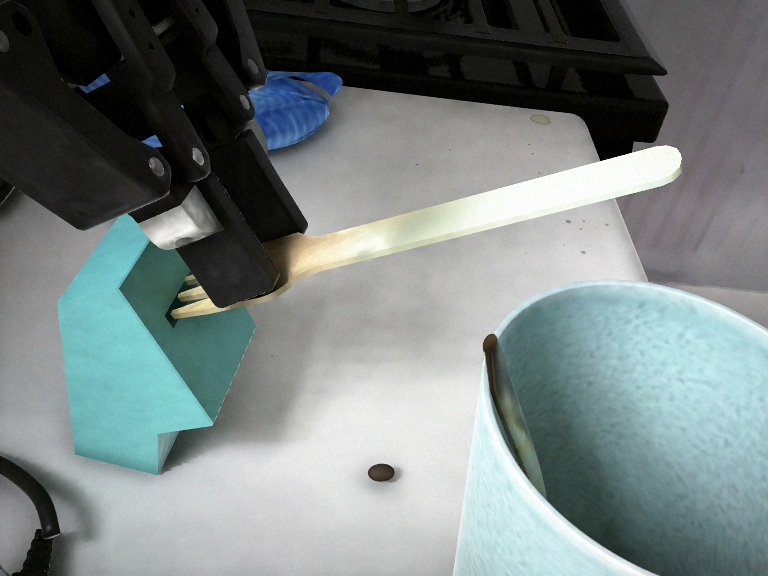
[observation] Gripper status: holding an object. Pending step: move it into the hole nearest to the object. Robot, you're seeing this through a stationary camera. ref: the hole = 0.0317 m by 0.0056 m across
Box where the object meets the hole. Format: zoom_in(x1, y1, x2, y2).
zoom_in(80, 40, 490, 450)
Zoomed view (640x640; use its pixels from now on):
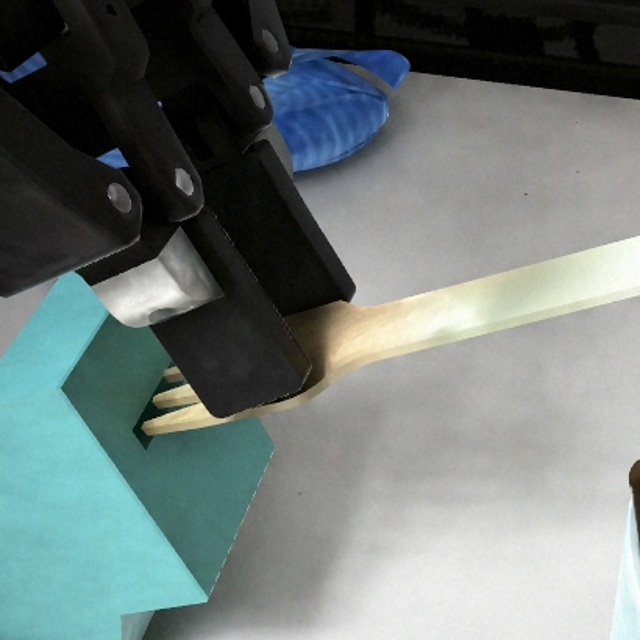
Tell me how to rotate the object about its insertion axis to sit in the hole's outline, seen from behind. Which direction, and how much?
Clockwise, 7 degrees
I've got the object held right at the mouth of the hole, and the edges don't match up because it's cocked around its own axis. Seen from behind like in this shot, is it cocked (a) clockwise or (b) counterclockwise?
b
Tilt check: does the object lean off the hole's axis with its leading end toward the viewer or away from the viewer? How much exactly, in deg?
away, 1°
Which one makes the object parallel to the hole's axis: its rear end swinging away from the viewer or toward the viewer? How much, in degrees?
away, 1°
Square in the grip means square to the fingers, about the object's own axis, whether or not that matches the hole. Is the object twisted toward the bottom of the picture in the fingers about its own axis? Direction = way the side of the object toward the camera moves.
yes
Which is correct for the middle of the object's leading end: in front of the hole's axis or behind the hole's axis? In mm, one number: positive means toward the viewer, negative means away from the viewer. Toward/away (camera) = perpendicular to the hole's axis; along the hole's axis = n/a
+2.2
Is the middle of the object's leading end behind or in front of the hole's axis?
in front
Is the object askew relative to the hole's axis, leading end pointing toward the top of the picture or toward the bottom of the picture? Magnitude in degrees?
down, 2°
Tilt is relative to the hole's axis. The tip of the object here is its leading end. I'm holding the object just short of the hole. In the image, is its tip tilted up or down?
Down
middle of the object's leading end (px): (161, 389)
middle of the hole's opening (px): (166, 391)
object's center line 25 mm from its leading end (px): (261, 363)
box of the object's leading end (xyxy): [140, 344, 180, 436]
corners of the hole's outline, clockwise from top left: (185, 335), (198, 355), (145, 450), (132, 430)
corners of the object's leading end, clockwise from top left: (175, 344), (180, 351), (146, 436), (140, 429)
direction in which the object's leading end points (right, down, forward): [-0.90, 0.21, 0.39]
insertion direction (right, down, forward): [-0.91, 0.18, 0.37]
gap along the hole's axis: 0.3 mm
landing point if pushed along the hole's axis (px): (160, 389)
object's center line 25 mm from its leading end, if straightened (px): (263, 366)
